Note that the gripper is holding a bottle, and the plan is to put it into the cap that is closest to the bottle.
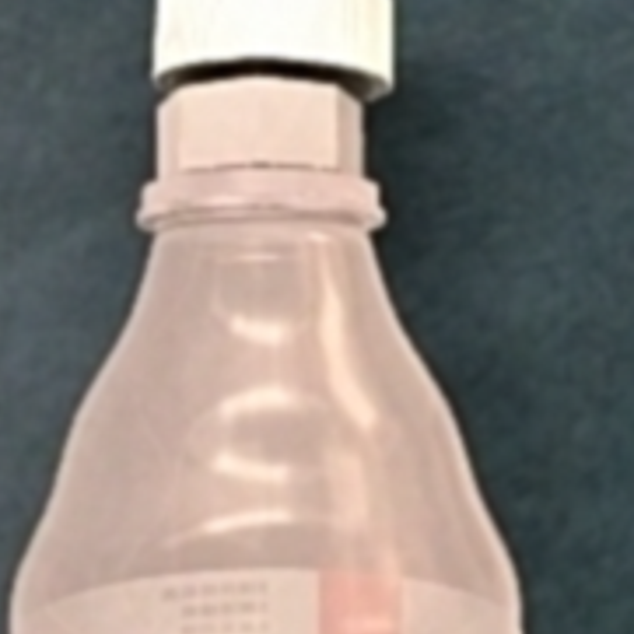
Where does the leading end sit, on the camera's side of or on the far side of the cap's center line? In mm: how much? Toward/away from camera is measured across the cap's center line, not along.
Can't tell exactly from this view: somewhere between 9 mm to the camera's side and 1 mm to the far side. I'd look again from closer, or from another side.
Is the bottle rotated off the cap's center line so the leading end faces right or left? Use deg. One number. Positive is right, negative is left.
-2
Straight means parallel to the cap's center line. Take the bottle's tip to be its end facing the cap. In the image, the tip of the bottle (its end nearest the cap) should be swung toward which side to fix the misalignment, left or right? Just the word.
right
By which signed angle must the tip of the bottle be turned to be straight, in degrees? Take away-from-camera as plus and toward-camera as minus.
-4°
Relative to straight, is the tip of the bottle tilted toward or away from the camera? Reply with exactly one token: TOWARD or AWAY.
AWAY
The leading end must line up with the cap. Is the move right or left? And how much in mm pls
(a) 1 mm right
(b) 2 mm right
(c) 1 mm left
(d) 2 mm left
b
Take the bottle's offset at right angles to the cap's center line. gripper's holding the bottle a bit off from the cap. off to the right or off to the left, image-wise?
to the left
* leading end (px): (259, 104)
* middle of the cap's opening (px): (272, 84)
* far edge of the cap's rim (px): (271, 104)
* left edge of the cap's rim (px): (168, 83)
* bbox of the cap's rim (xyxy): [168, 60, 376, 104]
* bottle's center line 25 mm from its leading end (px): (260, 291)
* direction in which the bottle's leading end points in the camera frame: [-0.01, -0.99, -0.17]
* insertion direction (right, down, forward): [0.03, -0.97, -0.23]
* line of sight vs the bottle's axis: 75 deg
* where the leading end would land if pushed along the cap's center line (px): (260, 80)
